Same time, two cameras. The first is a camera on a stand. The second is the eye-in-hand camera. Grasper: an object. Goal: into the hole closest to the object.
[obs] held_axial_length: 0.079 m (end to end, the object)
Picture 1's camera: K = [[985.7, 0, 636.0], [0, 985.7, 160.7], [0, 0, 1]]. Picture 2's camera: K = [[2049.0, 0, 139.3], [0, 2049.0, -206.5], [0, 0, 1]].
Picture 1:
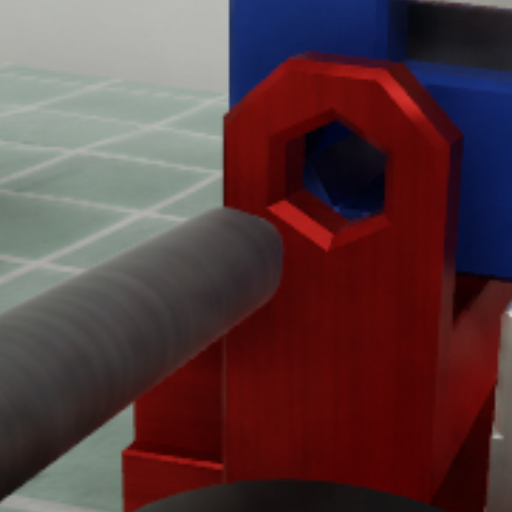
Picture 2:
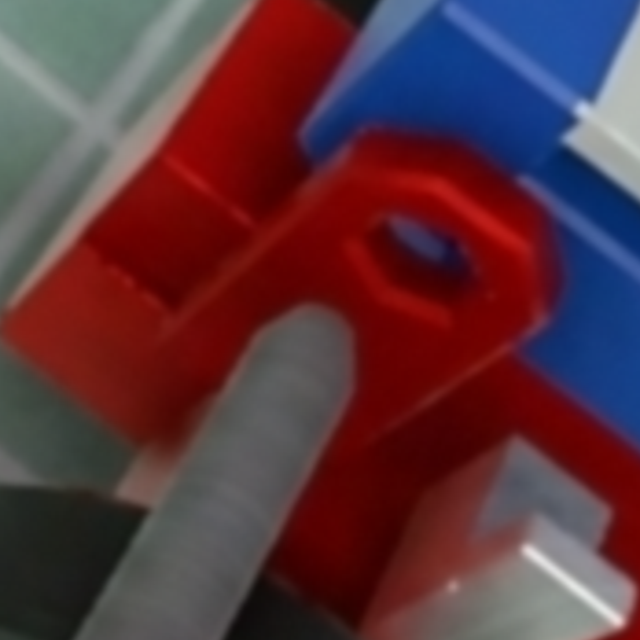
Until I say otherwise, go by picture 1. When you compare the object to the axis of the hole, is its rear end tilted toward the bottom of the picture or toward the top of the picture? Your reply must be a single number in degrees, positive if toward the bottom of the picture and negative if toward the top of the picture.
-1
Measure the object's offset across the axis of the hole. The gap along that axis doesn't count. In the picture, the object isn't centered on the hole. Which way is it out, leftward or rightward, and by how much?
Leftward, 3.5 mm
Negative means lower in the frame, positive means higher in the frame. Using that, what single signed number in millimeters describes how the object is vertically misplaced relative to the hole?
-3.4 mm
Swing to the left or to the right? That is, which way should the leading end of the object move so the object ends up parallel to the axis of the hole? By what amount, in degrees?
left, 1°
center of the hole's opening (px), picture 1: [329, 180]
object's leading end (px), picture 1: [255, 244]
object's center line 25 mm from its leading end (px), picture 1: [20, 390]
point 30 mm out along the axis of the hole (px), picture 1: [95, 330]
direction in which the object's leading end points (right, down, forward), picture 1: [0.11, -0.22, 0.97]
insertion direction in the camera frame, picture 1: [0.10, -0.24, 0.97]
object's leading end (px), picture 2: [326, 324]
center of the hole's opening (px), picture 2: [416, 270]
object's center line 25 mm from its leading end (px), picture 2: [171, 600]
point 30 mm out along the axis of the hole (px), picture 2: [242, 604]
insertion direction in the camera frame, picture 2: [0.47, -0.56, 0.68]
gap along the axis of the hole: 0.62 cm
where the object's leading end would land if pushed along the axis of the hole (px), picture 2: [359, 264]
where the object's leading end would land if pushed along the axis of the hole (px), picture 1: [291, 220]
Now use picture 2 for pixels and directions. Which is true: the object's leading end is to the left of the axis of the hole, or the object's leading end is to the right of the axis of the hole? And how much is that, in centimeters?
left, 0.39 cm
